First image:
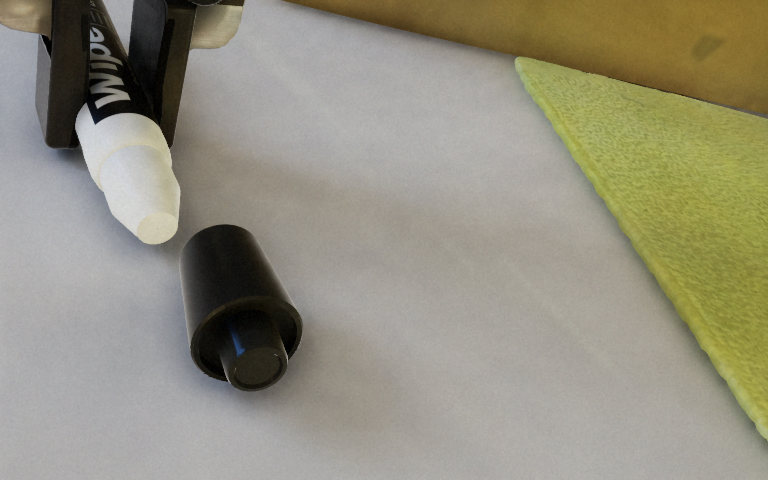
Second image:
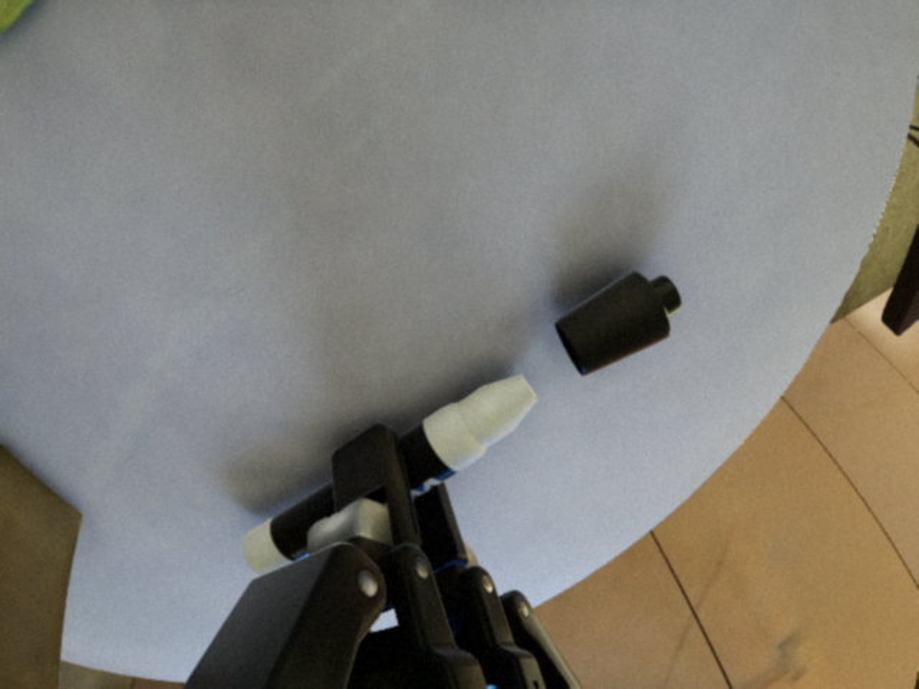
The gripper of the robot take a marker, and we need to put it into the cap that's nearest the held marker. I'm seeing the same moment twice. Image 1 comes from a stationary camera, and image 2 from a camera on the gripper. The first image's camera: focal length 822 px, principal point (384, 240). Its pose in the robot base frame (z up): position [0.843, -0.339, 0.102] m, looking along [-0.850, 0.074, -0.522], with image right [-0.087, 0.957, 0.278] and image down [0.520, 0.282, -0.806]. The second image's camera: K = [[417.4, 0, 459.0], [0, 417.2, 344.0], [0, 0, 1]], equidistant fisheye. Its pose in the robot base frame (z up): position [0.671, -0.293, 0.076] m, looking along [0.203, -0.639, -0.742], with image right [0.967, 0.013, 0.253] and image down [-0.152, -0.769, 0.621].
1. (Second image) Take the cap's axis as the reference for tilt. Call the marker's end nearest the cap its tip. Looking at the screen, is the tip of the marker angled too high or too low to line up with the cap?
Too high
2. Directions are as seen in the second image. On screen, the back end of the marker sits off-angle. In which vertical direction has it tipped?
Down
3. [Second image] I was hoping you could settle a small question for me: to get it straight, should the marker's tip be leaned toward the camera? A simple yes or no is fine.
No
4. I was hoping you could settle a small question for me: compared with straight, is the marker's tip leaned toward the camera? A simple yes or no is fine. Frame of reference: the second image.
Yes
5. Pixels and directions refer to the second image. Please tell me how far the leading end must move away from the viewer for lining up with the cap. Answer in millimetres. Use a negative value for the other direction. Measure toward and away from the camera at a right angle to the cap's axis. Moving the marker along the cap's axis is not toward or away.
-9.0
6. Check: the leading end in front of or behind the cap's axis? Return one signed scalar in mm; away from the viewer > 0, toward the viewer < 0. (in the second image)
9.0
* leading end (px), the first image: (157, 228)
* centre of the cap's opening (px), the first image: (220, 257)
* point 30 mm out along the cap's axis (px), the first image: (192, 174)
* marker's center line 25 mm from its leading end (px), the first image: (128, 156)
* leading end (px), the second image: (529, 386)
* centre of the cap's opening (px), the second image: (569, 348)
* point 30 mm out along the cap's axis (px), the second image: (461, 405)
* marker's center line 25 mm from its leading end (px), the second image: (452, 438)
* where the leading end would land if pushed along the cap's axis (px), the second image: (573, 363)
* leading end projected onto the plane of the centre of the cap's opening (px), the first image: (167, 269)
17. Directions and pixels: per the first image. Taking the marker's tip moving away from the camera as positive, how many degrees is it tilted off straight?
6.0°
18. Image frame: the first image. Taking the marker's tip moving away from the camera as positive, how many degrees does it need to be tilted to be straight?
-6.0°
